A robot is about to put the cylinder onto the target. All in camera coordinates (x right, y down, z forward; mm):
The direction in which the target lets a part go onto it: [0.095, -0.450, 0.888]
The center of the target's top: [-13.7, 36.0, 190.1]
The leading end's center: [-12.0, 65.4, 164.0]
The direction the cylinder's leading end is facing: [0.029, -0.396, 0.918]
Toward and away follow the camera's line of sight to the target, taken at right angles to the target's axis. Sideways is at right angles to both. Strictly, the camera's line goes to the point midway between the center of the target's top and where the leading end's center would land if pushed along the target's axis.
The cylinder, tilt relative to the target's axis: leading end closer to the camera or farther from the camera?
farther

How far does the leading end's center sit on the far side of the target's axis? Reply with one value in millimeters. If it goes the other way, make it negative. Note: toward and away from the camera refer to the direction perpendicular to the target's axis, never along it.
+13.1

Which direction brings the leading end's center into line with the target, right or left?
left

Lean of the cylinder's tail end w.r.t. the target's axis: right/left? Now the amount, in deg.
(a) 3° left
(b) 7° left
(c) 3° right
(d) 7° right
c
